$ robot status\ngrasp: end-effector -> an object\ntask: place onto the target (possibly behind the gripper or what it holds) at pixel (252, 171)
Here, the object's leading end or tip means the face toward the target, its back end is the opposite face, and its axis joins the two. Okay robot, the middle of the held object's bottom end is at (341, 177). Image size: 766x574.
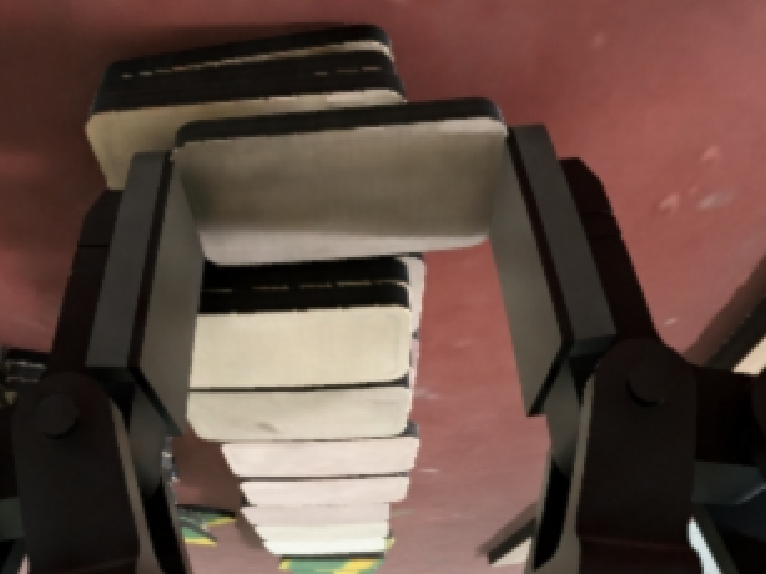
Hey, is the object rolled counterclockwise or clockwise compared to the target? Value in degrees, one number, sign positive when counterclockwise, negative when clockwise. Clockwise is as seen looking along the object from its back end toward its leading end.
0.5
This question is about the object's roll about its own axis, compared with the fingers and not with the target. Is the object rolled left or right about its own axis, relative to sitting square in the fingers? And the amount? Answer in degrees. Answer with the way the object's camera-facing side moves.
0.9 deg left
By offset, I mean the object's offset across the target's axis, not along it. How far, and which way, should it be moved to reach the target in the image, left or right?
13.7 mm left
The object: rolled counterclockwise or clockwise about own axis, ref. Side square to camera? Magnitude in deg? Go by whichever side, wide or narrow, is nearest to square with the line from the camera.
1.5 deg counterclockwise
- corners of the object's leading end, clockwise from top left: (168, 121), (502, 93), (486, 222), (208, 243)
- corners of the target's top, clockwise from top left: (76, 114), (410, 87), (408, 219), (130, 235)
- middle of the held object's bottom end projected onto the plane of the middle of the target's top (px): (341, 175)
